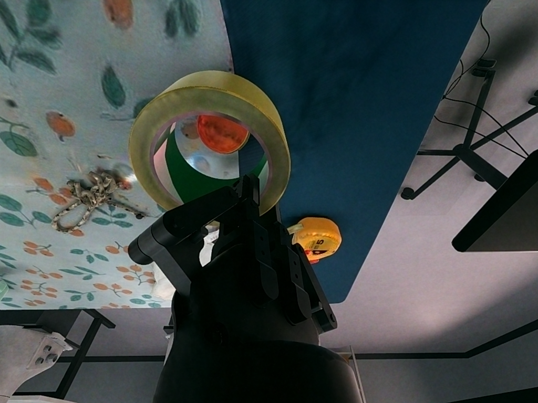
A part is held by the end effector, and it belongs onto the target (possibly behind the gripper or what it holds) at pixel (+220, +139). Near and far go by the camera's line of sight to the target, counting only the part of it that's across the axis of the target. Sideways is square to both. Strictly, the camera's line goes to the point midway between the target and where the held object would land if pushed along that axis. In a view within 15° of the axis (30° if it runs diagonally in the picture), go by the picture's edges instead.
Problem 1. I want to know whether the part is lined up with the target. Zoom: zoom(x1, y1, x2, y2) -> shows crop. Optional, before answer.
zoom(120, 40, 340, 260)
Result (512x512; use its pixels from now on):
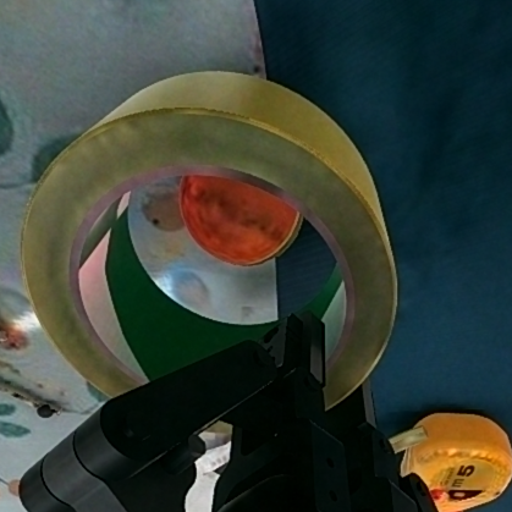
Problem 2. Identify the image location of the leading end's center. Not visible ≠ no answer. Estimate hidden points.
(236,237)
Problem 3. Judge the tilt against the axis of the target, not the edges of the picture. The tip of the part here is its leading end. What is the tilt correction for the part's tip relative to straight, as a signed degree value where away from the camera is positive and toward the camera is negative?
-4°
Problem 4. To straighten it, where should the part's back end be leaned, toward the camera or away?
It should be leaned away from the camera.
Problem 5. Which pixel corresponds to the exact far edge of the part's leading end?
(202,347)
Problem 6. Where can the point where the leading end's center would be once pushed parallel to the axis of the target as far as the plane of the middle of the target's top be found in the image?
(239,228)
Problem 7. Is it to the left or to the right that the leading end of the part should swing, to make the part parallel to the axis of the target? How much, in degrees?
0°
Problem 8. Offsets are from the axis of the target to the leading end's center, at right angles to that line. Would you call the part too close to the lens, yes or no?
Yes
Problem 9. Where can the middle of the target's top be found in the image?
(233,231)
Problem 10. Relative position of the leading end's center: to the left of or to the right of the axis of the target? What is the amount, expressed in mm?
right, 1.6 mm
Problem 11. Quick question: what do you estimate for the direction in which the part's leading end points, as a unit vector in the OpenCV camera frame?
[-0.04, -0.63, 0.78]
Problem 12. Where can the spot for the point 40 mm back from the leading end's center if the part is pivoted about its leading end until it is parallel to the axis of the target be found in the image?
(217,302)
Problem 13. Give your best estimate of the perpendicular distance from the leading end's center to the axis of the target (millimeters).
2.3 mm
